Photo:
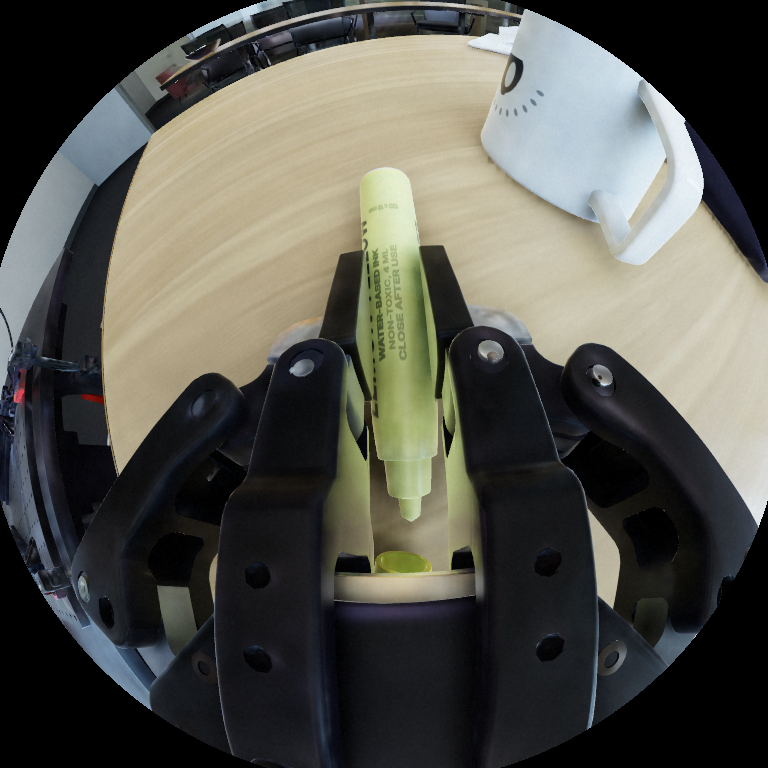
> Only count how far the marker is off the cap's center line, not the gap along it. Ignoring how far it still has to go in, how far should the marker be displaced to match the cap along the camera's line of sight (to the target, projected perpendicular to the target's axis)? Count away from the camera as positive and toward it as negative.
-3.2 mm
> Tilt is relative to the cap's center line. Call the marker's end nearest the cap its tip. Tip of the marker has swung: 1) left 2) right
2
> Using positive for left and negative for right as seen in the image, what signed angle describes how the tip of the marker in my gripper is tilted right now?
-12°
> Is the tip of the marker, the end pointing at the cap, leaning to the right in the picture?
Yes
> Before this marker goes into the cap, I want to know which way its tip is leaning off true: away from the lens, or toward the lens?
Away from the lens
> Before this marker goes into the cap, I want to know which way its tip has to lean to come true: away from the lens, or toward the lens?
Toward the lens
